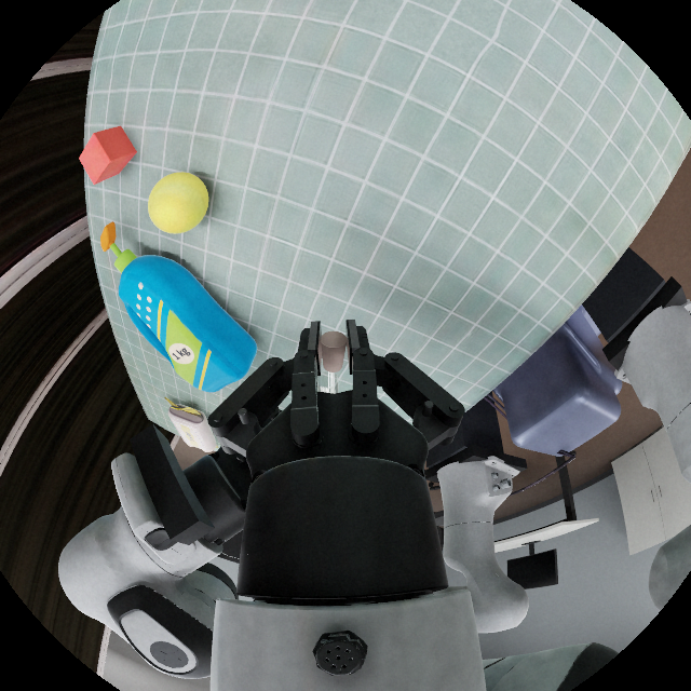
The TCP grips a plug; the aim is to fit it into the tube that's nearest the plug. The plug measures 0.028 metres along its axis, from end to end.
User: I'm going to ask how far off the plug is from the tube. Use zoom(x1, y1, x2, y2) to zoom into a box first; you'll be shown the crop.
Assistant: zoom(280, 310, 390, 420)
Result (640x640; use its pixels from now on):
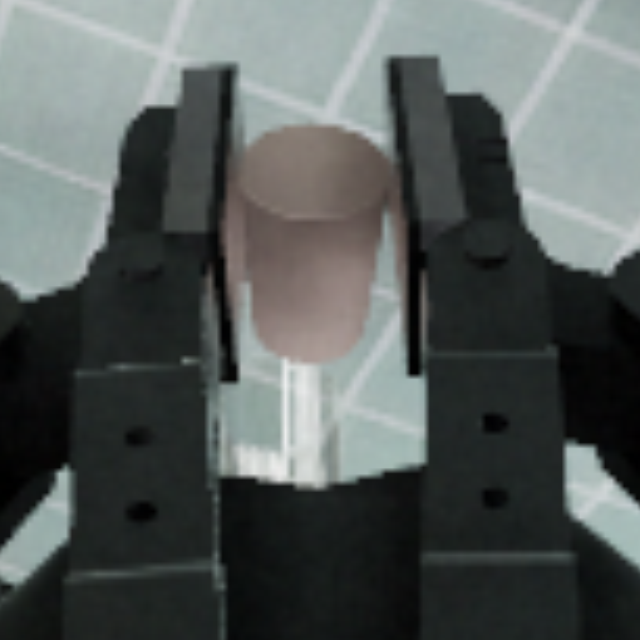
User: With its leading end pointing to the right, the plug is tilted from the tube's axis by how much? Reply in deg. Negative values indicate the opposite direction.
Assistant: -4
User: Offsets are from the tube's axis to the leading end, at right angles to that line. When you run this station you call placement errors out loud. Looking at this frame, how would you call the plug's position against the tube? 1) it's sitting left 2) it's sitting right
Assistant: 2
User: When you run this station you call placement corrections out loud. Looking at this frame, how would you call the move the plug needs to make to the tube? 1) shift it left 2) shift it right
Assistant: 1
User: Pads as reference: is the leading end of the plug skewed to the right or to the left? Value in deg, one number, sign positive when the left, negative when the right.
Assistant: +4
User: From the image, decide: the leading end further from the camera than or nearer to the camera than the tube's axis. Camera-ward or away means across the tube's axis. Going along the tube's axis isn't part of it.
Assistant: Nearer
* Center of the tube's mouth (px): (276, 401)
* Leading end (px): (308, 325)
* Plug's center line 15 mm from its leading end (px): (311, 243)
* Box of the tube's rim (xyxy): [218, 357, 333, 446]
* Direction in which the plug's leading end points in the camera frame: [-0.05, 0.76, 0.65]
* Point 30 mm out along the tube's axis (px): (264, 259)
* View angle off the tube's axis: 39°
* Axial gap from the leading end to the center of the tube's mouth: 20.3 mm
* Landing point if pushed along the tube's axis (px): (314, 418)
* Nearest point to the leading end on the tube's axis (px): (268, 308)
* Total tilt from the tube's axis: 5°
